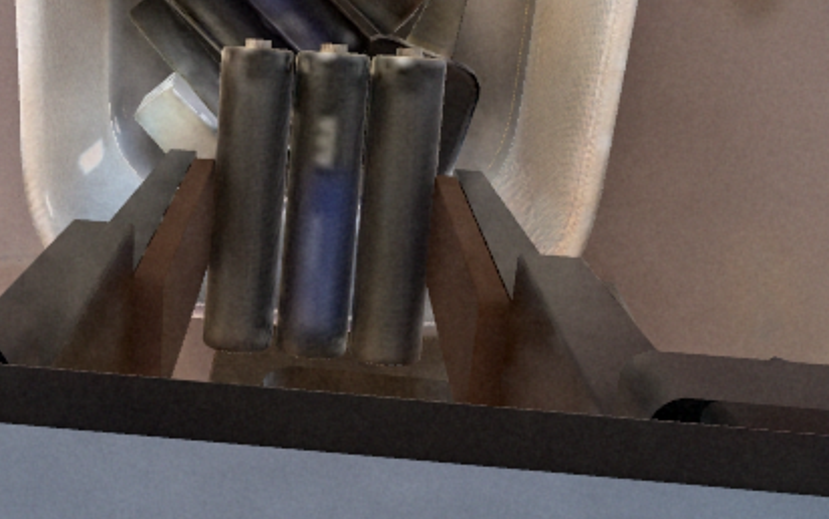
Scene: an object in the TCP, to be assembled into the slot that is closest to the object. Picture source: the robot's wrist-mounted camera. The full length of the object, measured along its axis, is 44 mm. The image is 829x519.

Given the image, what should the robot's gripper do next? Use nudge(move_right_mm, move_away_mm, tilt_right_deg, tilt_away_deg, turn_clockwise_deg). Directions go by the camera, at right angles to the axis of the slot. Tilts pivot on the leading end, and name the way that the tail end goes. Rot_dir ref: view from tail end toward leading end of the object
nudge(9.3, 9.0, 1, -14, 0)
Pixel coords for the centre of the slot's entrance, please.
(368,391)
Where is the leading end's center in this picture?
(310,352)
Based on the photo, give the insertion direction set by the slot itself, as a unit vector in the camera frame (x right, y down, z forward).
[-0.05, 0.93, 0.37]
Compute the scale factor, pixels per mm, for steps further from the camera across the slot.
3.6
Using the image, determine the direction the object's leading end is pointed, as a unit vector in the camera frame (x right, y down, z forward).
[-0.07, 0.99, 0.13]
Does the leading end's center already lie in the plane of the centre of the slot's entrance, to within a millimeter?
no
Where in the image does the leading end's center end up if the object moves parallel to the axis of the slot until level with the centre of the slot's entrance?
(304,417)
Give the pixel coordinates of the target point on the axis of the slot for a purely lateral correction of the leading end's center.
(375,328)
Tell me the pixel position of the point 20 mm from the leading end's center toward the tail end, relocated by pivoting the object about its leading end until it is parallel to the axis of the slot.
(320,226)
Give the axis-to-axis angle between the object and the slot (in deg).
13.8 deg
